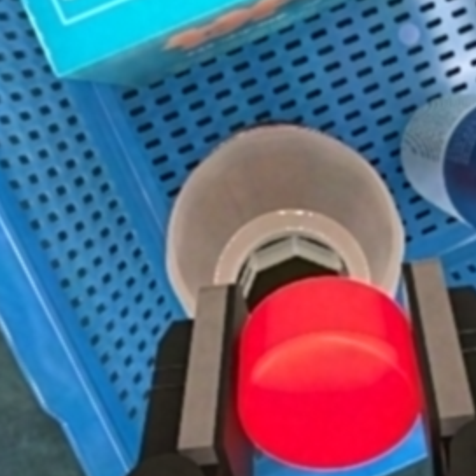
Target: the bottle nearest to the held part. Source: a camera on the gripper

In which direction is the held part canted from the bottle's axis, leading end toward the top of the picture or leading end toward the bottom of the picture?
up
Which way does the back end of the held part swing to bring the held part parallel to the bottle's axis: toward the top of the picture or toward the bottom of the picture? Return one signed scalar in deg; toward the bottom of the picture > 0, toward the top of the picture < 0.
-25
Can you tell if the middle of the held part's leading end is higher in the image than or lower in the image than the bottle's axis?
lower
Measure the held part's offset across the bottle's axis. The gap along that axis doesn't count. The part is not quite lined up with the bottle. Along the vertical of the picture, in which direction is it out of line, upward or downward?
Downward
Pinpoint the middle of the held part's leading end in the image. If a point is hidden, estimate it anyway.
(326, 341)
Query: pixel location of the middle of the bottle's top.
(297, 310)
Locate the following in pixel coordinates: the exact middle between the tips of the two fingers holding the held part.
(327, 334)
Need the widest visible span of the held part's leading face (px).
169 px
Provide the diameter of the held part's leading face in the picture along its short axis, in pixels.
130 px
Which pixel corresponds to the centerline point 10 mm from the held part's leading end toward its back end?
(329, 381)
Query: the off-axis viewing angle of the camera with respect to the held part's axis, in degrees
40 deg
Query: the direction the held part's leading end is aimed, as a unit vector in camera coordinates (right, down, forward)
[-0.08, -0.55, 0.83]
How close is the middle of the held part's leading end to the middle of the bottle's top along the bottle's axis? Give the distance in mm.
Can't tell exactly when looking along the axis: probably 9 to 27 mm. A look from the side would settle it.
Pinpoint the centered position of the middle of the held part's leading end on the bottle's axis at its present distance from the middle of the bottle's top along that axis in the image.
(300, 330)
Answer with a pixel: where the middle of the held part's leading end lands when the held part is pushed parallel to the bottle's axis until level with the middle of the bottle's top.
(321, 320)
